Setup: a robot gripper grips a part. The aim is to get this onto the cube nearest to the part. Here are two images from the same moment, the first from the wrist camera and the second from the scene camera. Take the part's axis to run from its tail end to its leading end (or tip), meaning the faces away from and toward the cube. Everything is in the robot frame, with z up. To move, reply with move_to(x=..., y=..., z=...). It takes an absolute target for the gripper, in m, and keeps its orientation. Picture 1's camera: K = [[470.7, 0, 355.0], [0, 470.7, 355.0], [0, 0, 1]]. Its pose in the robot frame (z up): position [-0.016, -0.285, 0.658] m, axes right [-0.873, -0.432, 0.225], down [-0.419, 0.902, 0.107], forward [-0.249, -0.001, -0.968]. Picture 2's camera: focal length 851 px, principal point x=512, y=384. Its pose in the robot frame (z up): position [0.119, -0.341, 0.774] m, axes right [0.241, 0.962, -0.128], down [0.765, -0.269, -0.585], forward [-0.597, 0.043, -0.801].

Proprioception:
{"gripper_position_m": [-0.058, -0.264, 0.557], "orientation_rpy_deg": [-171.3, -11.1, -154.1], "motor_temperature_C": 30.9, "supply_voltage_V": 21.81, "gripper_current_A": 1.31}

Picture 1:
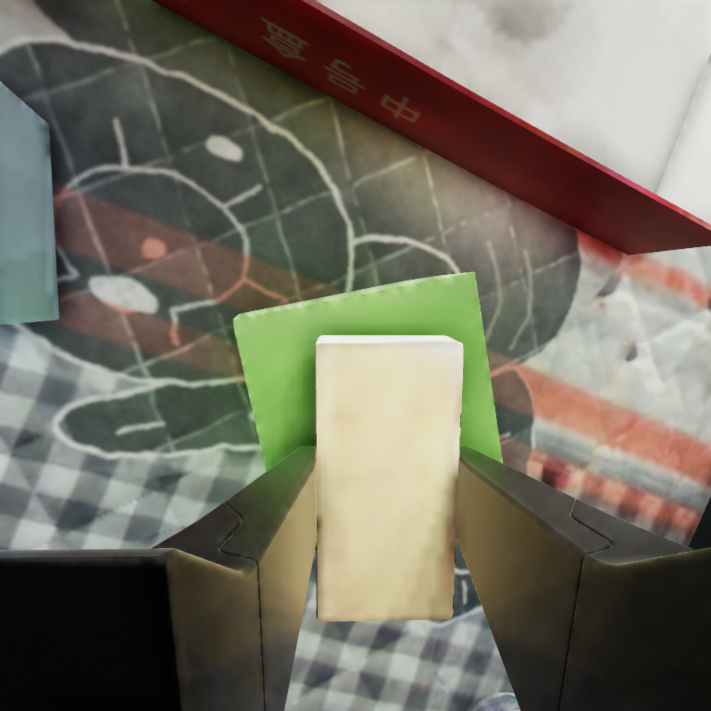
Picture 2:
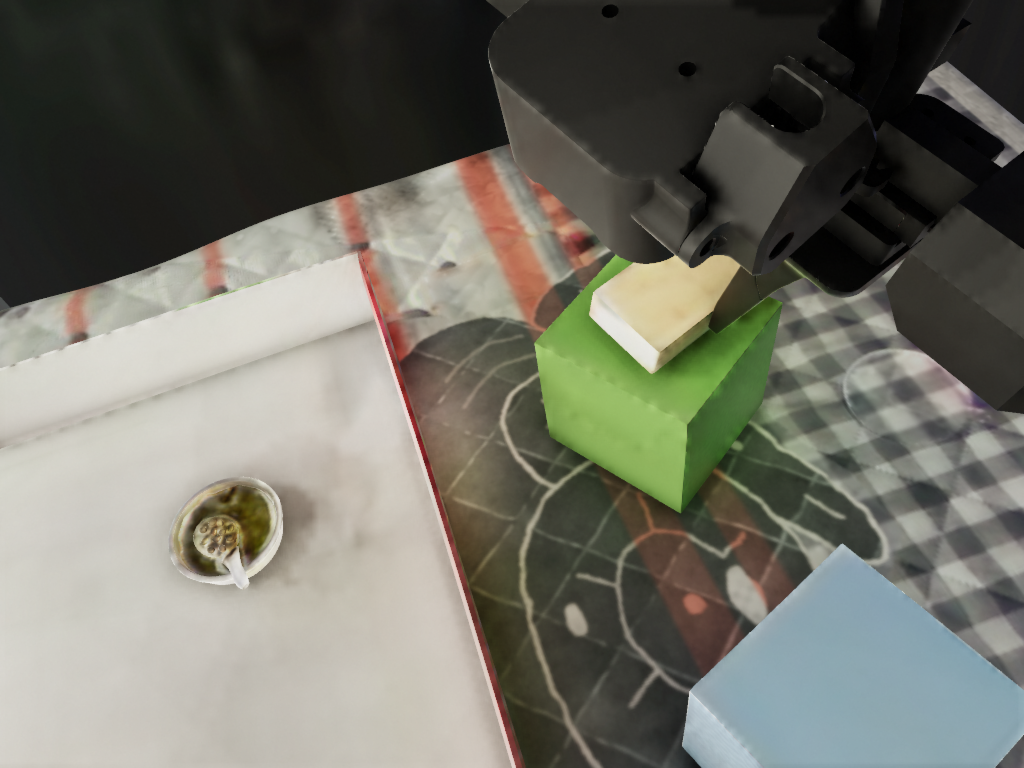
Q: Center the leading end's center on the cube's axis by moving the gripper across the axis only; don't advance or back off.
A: move_to(x=-0.055, y=-0.274, z=0.557)
